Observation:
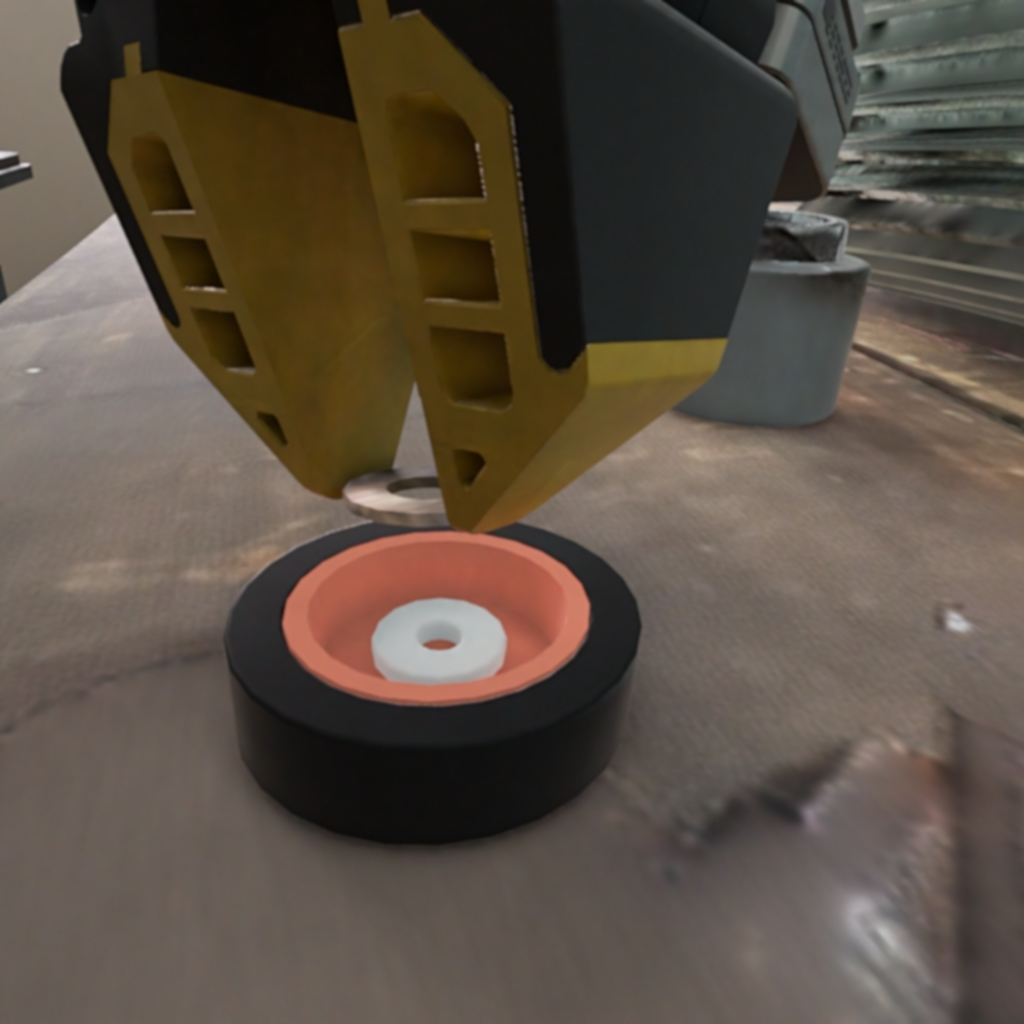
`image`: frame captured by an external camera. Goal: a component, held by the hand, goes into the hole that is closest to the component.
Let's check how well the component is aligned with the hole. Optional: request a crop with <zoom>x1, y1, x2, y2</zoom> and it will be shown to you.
<zoom>200, 430, 750, 980</zoom>
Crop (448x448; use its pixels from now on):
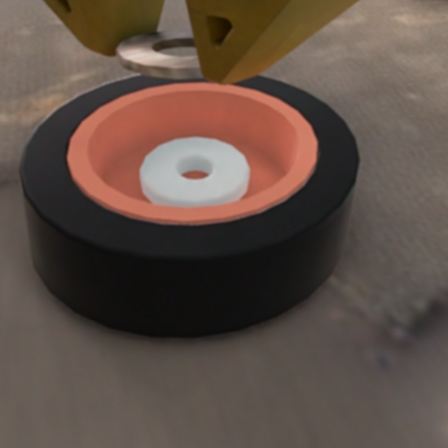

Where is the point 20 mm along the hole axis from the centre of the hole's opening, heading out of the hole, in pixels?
[197, 57]

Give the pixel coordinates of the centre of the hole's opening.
[195, 140]

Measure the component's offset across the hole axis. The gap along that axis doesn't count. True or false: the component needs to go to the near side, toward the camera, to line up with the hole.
False

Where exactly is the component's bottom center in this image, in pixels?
[186, 56]

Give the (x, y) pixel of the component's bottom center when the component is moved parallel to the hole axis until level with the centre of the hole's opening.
[184, 147]

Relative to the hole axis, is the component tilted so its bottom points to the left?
no

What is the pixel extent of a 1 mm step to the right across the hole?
4.7

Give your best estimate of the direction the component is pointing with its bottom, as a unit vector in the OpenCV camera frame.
[-0.02, 0.95, 0.31]

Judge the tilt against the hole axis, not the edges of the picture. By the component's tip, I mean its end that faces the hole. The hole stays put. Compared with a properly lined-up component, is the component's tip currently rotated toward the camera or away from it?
The tip is rotated 10° toward the camera.

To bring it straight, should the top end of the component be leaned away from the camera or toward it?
Lean it 10 degrees toward the camera.

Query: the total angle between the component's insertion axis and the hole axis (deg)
10 deg
